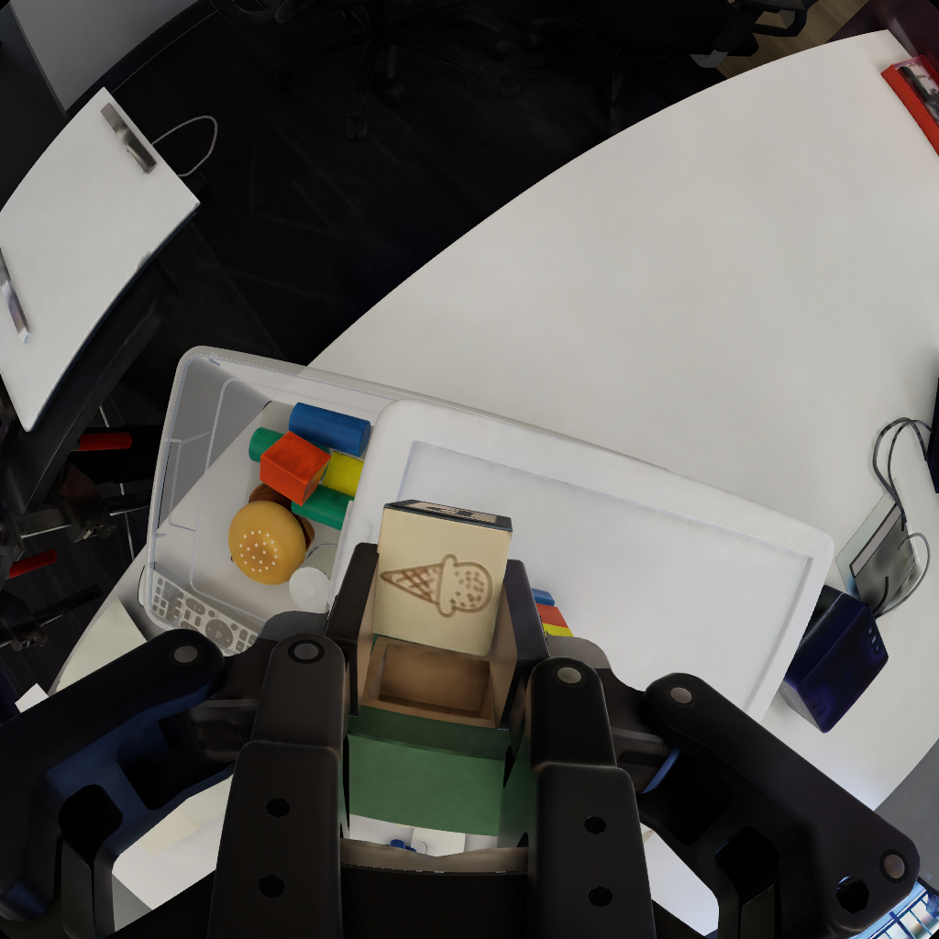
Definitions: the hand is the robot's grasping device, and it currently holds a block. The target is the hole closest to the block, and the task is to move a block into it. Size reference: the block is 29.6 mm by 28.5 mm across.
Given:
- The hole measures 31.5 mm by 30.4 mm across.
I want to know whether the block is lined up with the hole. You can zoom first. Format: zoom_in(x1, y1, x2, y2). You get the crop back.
zoom_in(230, 430, 540, 740)
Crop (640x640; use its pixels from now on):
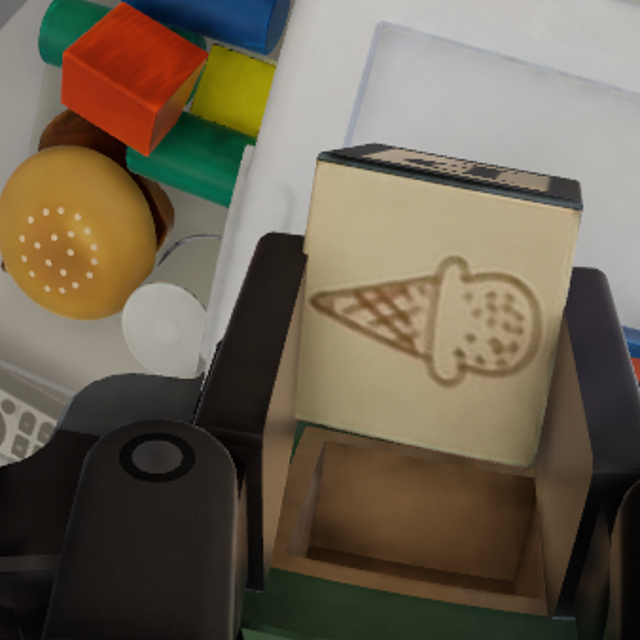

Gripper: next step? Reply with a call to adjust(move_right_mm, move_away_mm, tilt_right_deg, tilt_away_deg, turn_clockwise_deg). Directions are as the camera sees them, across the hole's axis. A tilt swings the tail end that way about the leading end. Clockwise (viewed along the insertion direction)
adjust(3.3, -3.8, 1, -5, -7)

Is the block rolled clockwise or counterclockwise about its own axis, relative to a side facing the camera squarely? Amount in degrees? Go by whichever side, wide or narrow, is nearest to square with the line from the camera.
Clockwise, 6°

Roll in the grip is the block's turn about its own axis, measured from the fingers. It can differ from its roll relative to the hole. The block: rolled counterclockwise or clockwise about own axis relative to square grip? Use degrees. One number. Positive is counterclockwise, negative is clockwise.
-10
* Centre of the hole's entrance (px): (428, 514)
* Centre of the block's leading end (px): (422, 407)
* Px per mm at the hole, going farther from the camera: 3.9
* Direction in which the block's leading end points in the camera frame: [-0.18, 0.98, -0.01]
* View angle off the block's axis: 70°
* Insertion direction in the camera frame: [-0.19, 0.98, 0.07]

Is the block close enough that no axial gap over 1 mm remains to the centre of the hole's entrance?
No
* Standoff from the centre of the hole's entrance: 13.2 mm
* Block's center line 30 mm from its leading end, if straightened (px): (467, 179)
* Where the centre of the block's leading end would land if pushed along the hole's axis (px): (405, 495)
